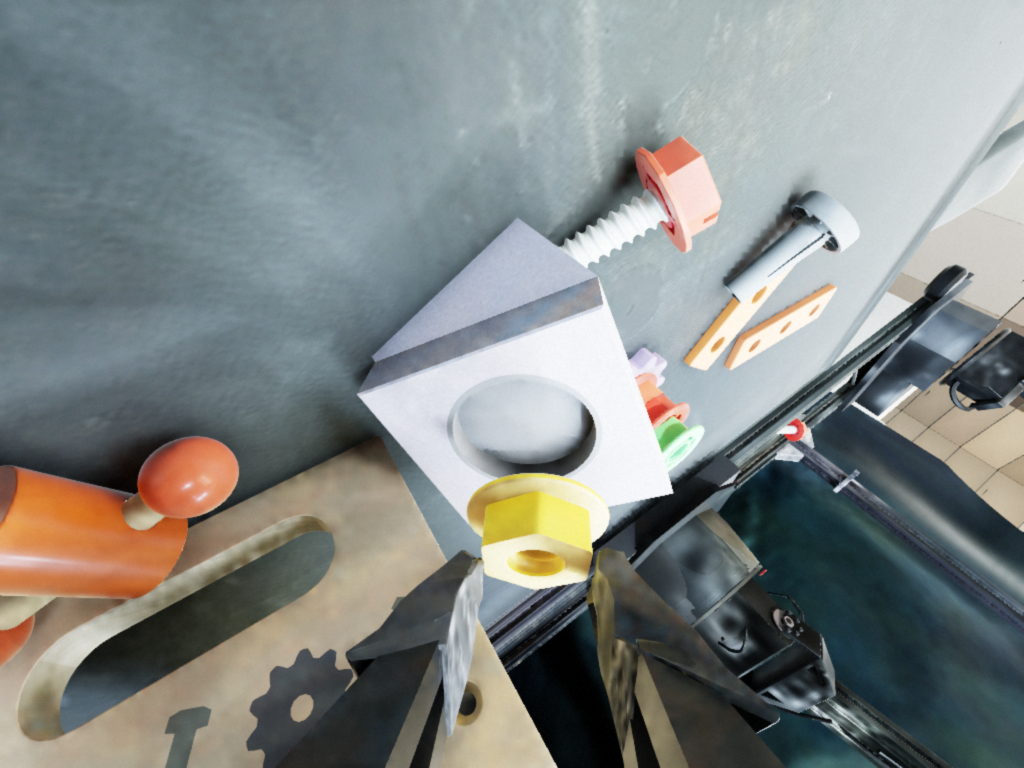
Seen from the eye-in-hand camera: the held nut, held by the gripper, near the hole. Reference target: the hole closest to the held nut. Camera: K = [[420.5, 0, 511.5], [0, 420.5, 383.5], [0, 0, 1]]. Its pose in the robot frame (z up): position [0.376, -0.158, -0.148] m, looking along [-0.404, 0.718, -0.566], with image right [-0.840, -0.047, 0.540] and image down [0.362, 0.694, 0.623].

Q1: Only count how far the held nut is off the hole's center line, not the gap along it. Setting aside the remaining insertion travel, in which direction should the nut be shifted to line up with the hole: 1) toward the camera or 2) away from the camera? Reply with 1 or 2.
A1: 1
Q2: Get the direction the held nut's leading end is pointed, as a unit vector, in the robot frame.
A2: [-0.60, 0.07, -0.80]
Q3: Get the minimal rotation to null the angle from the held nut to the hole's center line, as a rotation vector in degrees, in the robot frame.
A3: [3, 1, -2]
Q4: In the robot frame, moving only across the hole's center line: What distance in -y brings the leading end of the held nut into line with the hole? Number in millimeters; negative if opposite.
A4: 4
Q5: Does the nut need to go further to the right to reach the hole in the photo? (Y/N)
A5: N
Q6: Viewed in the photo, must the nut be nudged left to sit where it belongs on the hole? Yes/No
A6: Yes
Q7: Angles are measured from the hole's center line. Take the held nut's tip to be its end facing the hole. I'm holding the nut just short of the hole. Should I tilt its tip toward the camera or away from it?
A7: Away from the camera.
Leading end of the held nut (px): x=537, y=513
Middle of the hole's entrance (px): x=523, y=436
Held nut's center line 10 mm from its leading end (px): x=536, y=552
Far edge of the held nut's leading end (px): x=534, y=547
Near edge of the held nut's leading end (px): x=540, y=470
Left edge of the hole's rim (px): x=452, y=432
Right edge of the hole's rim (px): x=595, y=441
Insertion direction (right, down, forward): [0.08, -0.61, 0.79]
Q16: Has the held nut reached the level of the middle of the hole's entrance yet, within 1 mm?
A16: No
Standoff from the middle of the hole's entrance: 22 mm
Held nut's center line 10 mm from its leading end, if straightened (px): x=535, y=551
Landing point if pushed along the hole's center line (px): x=539, y=447
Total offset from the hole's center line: 6 mm
